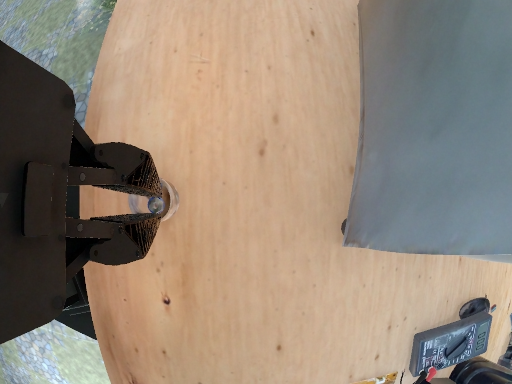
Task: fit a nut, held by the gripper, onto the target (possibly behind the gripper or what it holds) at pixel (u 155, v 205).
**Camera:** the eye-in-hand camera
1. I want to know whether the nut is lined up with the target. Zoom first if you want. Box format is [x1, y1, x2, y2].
[110, 150, 210, 250]
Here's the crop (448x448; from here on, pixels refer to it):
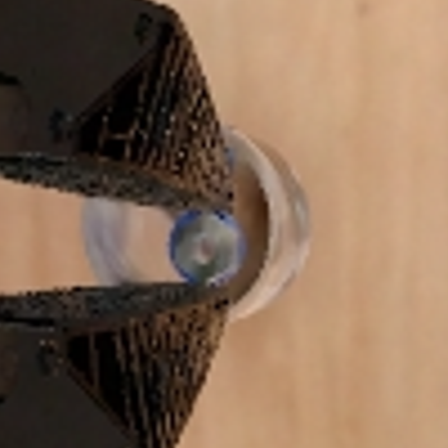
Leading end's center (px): (211,248)
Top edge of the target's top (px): (204,207)
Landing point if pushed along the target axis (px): (241,249)
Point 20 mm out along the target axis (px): (167,245)

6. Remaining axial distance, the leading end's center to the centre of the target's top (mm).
Hard to tell from this far: roughly 12 to 36 mm. A closer look would help.

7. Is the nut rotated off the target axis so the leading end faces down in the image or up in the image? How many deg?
Unclear from this view: somewhere between 9 deg up and 34 deg down. A closer look or another angle would help.

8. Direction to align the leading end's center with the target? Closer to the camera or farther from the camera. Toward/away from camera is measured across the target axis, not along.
Farther

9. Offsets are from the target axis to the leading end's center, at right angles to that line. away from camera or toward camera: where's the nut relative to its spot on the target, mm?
toward camera, 9 mm
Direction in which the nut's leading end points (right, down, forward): [-0.07, 0.06, 1.00]
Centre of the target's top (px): (202,246)

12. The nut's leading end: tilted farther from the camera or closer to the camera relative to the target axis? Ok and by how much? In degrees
Can't tell exactly from this view: probably between 33 deg closer and 14 deg farther. A closer look or another angle would help.
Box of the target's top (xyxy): [167, 208, 238, 285]
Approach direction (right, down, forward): [-0.06, 0.06, 1.00]
